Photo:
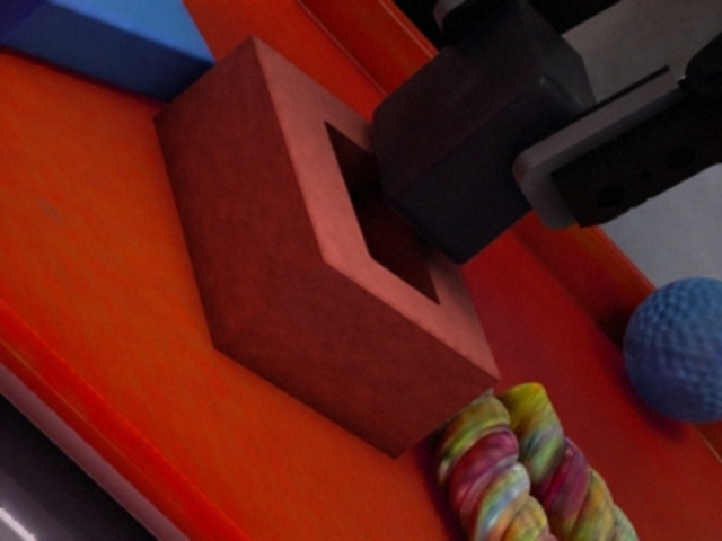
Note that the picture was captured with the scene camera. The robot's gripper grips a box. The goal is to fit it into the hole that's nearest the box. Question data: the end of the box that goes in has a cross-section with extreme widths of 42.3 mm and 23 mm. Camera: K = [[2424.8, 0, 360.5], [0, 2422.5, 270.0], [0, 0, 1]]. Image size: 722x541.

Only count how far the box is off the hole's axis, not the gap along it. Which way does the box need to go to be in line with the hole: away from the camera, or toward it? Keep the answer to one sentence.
It needs to go toward the camera.
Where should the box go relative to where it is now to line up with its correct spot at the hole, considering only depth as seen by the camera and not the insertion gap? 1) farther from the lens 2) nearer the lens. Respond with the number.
2
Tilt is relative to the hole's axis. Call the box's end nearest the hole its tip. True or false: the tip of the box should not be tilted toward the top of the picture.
False
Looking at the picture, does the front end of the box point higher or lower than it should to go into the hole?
lower
